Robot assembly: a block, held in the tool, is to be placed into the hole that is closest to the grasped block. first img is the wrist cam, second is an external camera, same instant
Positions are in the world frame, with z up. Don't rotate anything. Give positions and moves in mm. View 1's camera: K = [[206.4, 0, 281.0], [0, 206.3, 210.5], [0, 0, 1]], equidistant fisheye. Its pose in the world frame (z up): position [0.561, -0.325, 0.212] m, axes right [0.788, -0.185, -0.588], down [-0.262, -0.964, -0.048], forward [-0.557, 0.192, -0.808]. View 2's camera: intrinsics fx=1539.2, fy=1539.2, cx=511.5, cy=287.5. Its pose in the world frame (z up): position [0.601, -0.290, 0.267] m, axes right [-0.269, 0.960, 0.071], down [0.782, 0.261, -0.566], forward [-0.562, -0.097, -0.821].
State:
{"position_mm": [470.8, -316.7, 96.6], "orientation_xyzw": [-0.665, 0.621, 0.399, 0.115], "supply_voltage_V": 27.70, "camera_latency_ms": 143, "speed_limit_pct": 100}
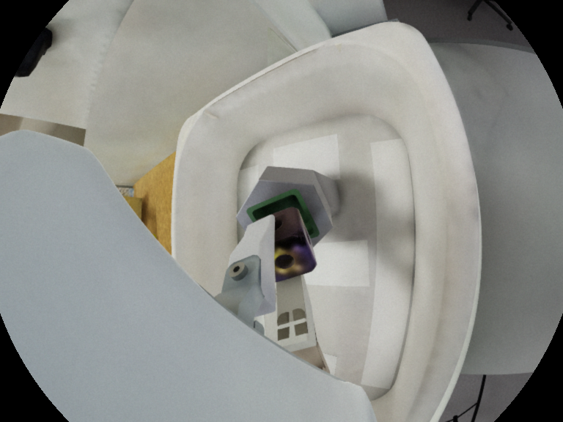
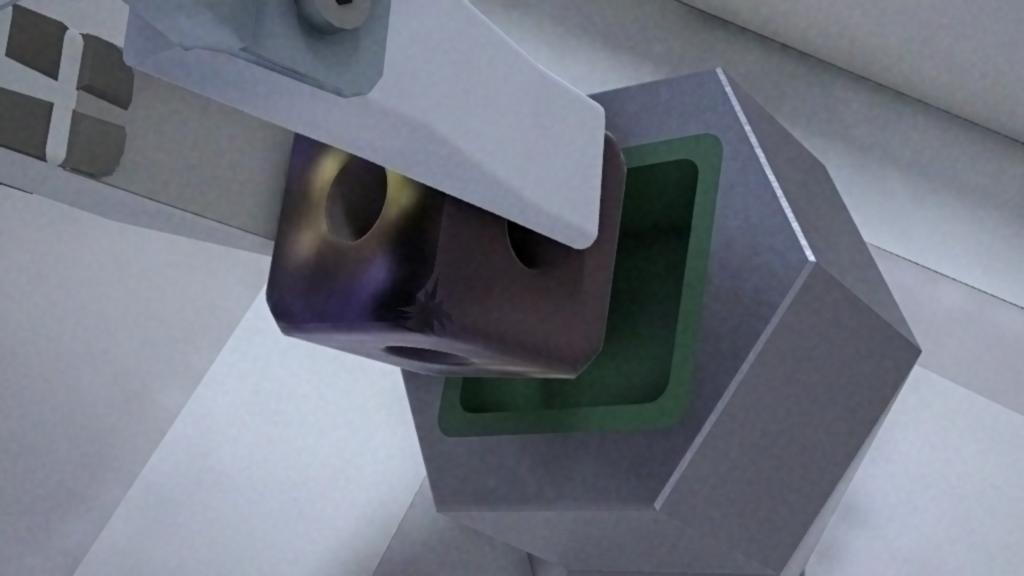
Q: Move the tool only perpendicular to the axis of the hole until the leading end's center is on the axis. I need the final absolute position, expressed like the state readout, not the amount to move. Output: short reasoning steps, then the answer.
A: Now at [470.8, -316.7, 96.6]
Move by [-0.3, 0.4, 0.5]
x: 470.8 - 0.3 = 470.5
y: -316.7 + 0.4 = -316.3
z: 96.6 + 0.5 = 97.1
Answer: [470.5, -316.3, 97.1]
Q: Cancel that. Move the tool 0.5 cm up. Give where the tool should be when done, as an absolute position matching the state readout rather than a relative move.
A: [470.8, -316.7, 101.6]
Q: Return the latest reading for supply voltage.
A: 27.70 V
